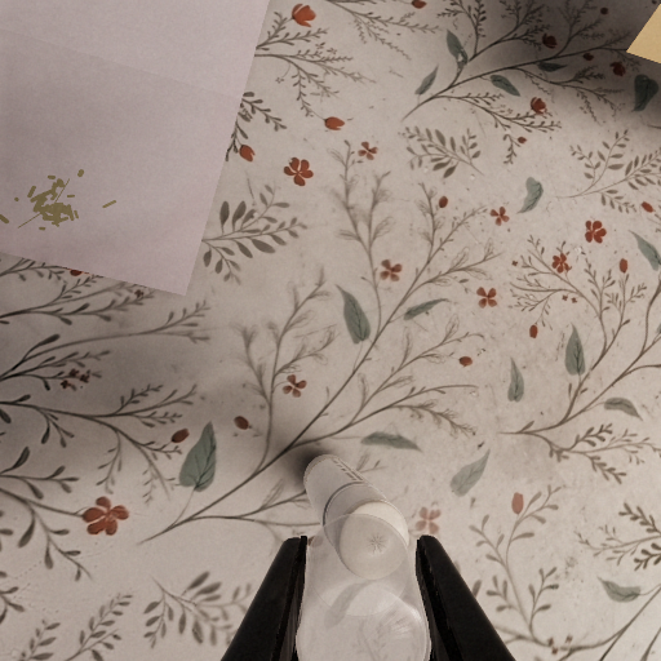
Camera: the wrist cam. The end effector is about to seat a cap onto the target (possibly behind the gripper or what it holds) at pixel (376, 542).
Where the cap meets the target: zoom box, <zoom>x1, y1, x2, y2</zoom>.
<zoom>160, 391, 430, 661</zoom>
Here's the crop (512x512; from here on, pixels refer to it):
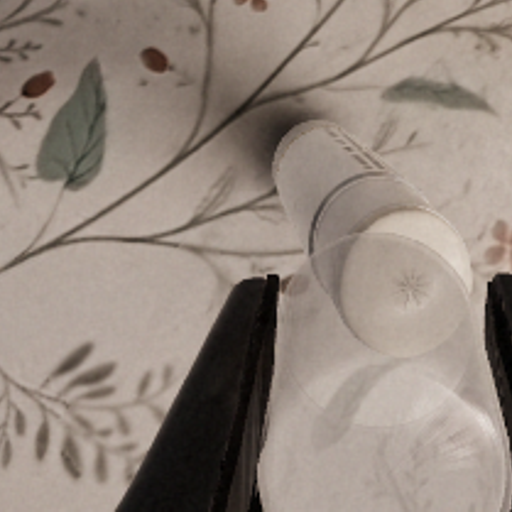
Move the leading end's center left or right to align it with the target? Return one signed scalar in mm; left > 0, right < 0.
-10.5
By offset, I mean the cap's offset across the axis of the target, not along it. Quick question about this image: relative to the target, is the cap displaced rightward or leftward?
It's displaced leftward.
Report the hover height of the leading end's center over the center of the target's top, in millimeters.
21.4
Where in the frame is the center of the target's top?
(409, 287)
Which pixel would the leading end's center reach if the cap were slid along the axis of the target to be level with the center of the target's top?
(344, 273)
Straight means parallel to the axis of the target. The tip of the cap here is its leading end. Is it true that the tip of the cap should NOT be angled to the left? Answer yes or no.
no
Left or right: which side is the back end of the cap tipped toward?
Left
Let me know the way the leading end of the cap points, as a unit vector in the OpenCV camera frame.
[0.04, 0.00, 1.00]
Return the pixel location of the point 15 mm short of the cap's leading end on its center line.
(381, 411)
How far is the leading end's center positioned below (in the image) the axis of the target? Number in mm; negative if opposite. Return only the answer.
-2.6
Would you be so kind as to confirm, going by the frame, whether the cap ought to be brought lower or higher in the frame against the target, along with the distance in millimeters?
Lower, 2.6 mm
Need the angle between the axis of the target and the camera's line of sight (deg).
24.6
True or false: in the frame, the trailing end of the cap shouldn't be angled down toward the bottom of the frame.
True
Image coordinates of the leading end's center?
(377, 331)
